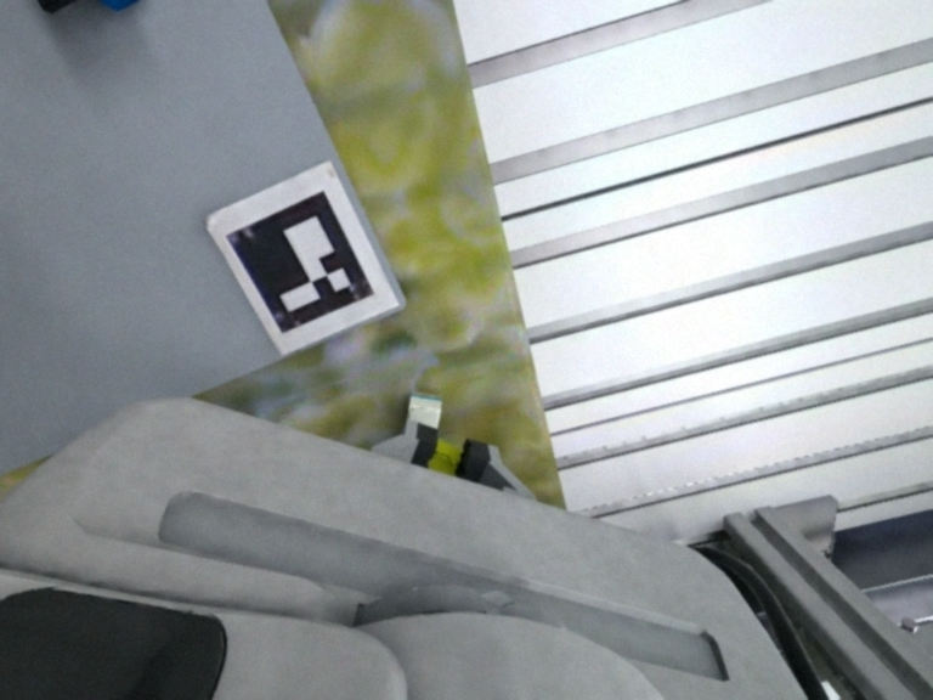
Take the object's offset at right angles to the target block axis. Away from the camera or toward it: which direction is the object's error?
Away from the camera.

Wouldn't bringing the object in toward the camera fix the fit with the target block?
Yes

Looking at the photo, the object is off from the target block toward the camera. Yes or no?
No

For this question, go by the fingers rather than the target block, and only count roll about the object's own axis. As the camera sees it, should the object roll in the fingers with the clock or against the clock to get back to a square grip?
against the clock

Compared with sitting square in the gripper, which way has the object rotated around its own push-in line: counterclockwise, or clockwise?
It has rotated clockwise, by 8 degrees.

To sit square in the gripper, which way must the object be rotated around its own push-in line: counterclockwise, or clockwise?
It must be rotated counterclockwise, by 8 degrees.

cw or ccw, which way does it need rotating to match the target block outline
ccw

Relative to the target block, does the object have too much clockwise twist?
Yes.

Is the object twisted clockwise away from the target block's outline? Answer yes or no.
Yes

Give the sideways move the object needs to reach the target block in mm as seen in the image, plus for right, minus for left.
-9.5 mm

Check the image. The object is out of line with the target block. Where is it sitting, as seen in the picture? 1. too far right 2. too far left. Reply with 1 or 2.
1

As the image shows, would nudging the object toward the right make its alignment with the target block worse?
Yes
